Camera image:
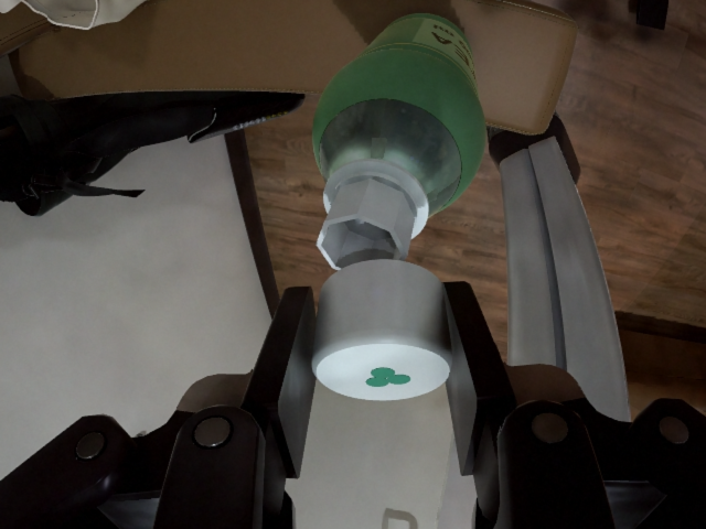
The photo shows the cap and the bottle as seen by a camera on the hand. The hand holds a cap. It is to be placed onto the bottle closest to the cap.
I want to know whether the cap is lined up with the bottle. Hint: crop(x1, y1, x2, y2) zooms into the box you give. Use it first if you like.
crop(260, 160, 540, 440)
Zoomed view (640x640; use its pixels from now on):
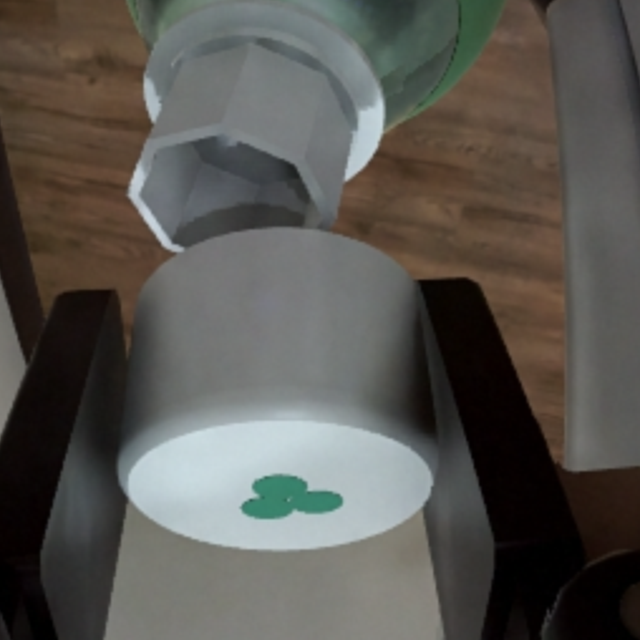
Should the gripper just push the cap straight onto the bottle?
Not yet. Swing the cap's tail end 12° left and 3° away from the camera, pivoting on its leading end. Shift the cap 9 mm left. Then slide it straight on.
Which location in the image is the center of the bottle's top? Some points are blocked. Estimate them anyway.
(229,207)
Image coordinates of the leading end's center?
(279,327)
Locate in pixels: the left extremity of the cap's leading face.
(134,308)
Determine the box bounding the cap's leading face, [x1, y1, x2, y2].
[134, 227, 425, 403]
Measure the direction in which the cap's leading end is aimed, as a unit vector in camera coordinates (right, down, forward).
[0.04, -0.73, 0.68]
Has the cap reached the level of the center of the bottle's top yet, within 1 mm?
No
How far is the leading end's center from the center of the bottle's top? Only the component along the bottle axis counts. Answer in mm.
14 mm
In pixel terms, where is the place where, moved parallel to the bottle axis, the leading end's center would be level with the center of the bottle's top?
(305,228)
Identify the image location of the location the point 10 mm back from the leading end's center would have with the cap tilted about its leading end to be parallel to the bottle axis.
(257,409)
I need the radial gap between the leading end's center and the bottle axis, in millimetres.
9
